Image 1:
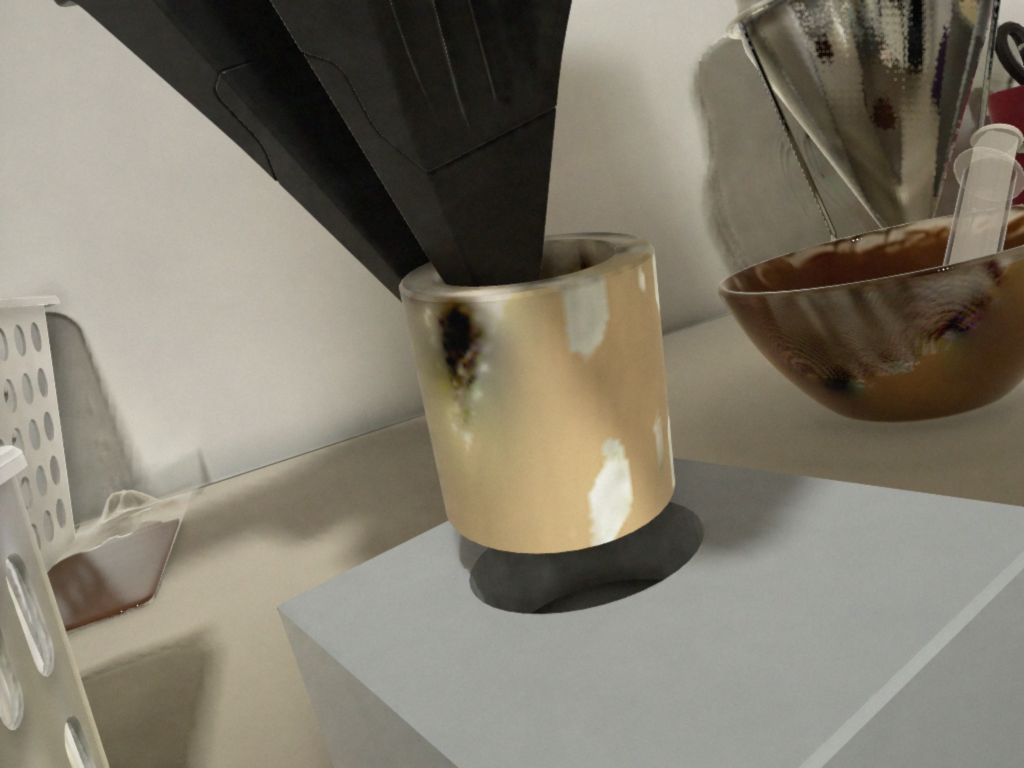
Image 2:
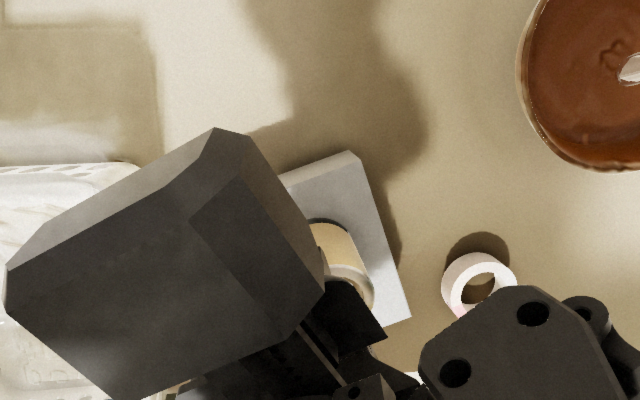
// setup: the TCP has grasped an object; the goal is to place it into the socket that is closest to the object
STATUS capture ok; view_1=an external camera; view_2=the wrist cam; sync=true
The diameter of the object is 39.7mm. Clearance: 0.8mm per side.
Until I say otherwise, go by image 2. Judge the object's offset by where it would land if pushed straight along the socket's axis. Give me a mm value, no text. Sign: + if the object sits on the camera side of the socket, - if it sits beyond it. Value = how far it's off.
2.9
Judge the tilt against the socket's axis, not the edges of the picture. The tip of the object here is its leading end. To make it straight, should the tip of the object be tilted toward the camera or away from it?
The tip should be tilted 11° away from the camera.
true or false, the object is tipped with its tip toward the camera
true
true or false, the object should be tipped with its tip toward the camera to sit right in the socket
false
